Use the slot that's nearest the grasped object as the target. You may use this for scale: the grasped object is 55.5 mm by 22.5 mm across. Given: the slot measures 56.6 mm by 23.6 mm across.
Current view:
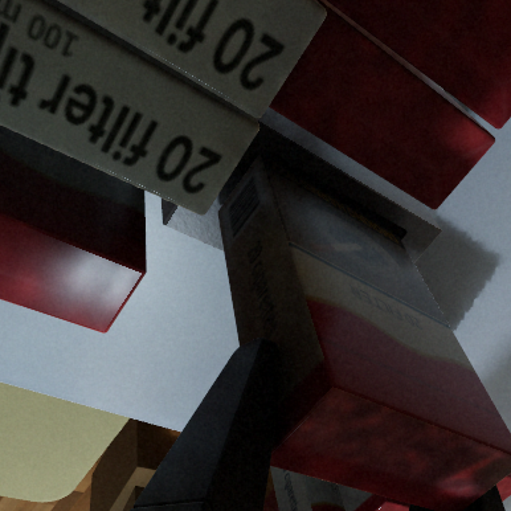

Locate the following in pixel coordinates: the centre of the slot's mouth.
(321,223)

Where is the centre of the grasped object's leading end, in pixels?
(313,225)

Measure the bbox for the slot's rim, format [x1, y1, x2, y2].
[223, 150, 408, 282]

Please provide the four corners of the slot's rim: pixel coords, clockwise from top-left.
(267,150), (408,231), (364,282), (223,214)

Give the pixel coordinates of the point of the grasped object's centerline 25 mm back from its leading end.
(331,273)

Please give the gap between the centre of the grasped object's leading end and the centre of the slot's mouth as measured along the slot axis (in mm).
2.8

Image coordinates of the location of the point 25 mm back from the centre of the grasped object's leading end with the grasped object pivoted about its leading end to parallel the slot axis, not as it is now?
(333,272)

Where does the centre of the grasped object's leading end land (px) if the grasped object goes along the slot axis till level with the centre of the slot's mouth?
(311,220)

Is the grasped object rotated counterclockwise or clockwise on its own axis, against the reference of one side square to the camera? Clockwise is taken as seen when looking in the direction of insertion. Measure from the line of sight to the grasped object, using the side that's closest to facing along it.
Counterclockwise

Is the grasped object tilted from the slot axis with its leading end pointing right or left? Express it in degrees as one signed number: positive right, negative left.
1

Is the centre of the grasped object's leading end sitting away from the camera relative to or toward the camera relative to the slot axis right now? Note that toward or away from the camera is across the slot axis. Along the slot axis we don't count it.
Toward

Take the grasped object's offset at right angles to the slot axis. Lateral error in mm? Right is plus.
-2.5 mm

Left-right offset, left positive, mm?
2.5 mm

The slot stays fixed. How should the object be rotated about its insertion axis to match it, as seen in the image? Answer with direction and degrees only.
counterclockwise 2 degrees
